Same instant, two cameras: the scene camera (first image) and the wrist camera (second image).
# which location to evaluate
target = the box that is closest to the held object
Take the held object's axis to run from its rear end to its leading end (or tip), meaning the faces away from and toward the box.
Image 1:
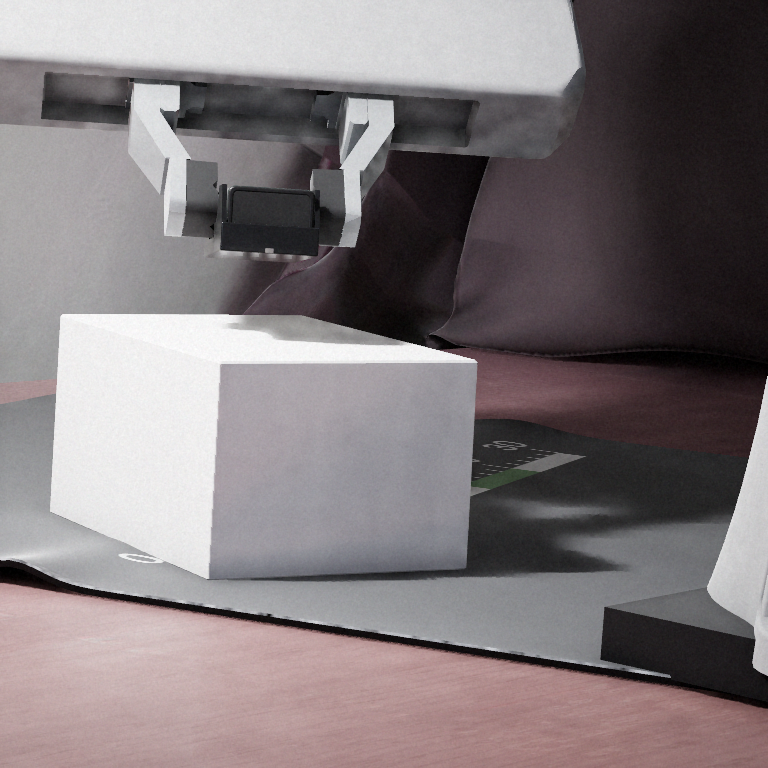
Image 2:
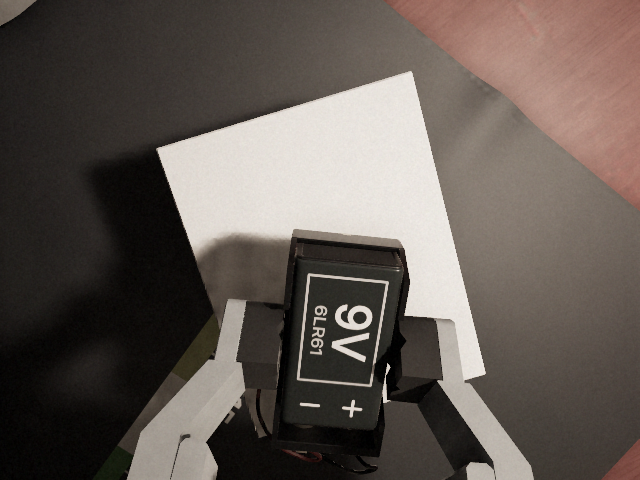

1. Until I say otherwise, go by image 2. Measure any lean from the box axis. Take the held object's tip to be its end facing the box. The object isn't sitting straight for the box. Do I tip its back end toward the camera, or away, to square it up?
Toward

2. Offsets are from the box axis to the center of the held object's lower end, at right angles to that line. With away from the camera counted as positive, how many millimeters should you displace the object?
-11.1 mm

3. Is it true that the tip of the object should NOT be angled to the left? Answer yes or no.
no

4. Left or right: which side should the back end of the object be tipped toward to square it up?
Right

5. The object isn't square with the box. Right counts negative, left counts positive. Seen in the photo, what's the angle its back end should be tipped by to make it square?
-2°
